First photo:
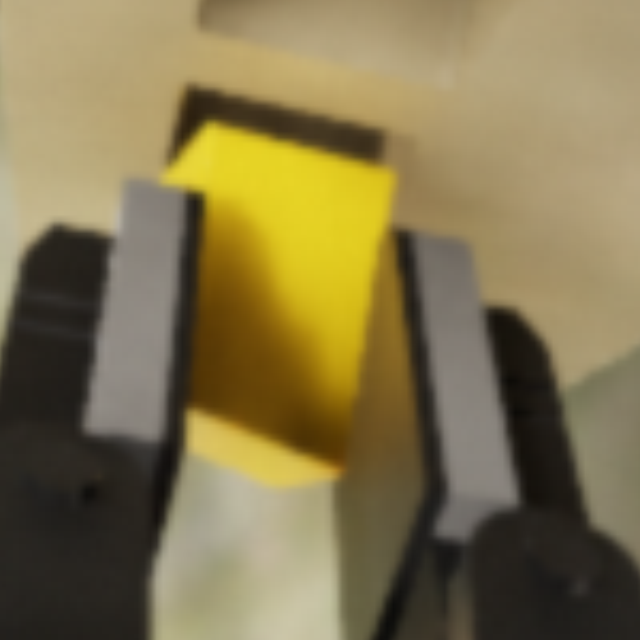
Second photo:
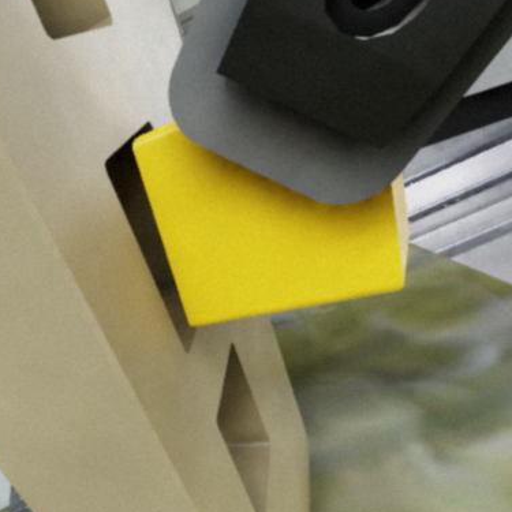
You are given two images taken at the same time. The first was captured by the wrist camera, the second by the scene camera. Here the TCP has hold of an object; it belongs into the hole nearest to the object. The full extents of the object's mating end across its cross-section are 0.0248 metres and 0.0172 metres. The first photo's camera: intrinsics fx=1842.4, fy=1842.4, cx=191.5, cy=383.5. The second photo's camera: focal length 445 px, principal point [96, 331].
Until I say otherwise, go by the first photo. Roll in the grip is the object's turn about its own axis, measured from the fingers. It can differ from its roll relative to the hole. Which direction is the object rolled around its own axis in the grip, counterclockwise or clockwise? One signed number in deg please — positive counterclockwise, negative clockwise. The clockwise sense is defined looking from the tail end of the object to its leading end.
-5

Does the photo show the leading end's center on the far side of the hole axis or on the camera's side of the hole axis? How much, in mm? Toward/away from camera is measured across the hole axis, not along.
1.6 mm to the camera's side

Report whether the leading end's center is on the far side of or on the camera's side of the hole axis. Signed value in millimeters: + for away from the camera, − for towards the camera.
-1.6

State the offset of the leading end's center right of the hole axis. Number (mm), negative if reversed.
-0.7

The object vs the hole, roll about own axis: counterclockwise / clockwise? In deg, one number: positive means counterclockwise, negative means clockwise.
-8

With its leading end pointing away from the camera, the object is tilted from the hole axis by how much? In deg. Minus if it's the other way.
-2

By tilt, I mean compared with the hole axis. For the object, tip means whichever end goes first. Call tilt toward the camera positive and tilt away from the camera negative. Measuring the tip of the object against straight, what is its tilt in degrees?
+2°

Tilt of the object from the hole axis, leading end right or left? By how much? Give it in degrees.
1° left

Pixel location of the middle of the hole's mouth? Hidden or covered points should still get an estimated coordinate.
[283, 158]

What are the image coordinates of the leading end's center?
[272, 175]

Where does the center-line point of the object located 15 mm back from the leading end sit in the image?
[239, 334]

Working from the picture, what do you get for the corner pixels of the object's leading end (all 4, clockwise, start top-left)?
[211, 119], [400, 168], [323, 223], [158, 181]

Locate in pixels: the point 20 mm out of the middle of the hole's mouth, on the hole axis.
[237, 365]

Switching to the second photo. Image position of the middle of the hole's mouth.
[168, 235]

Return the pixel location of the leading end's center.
[178, 223]

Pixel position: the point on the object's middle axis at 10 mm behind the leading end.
[253, 202]

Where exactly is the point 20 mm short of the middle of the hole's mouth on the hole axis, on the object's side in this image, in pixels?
[321, 190]

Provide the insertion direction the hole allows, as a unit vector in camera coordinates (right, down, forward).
[-0.84, 0.16, 0.52]

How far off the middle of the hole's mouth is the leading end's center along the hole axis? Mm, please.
2.4 mm

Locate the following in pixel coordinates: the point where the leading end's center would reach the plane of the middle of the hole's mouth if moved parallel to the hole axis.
[163, 228]

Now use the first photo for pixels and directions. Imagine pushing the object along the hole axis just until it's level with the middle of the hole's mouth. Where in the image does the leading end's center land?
[277, 151]

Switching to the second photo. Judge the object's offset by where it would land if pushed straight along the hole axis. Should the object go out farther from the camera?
Yes

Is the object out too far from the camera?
No
